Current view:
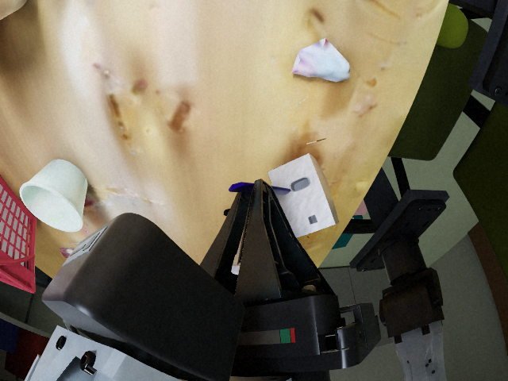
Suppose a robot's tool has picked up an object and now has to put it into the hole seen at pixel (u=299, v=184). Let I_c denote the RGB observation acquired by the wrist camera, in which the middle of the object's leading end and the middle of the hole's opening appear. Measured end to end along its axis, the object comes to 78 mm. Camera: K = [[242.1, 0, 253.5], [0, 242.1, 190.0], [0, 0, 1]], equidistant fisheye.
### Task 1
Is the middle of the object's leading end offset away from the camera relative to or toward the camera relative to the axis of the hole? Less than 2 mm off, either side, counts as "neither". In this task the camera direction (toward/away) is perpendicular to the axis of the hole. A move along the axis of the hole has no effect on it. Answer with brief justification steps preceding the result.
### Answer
Leading end at [286, 192], hole at [299, 184]
Gap along the axis ≈ 6.1 mm
Pushed straight in, it lands at [288, 192]
Its miss has a component of 8.8 px away from the camera
Scale that way ≈ 1.11 px/mm
Offset = 8.8 / 1.11 = 7.9 mm
Final answer: away
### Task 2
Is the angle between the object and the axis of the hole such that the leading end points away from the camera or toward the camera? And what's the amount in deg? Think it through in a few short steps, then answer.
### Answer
If it were straight, the object would be seen about 19° from end-on
It's seen about 22° from end-on
Its tail end leans 22 - 19 = 3° away from the camera, so its leading end points toward the camera
Final answer: toward, 3°
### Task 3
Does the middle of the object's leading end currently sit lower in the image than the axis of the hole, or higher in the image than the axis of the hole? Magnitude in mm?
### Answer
lower, 9.3 mm
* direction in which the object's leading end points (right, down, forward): [0.49, 0.05, 0.87]
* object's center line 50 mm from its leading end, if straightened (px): [262, 187]
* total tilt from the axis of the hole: 4°
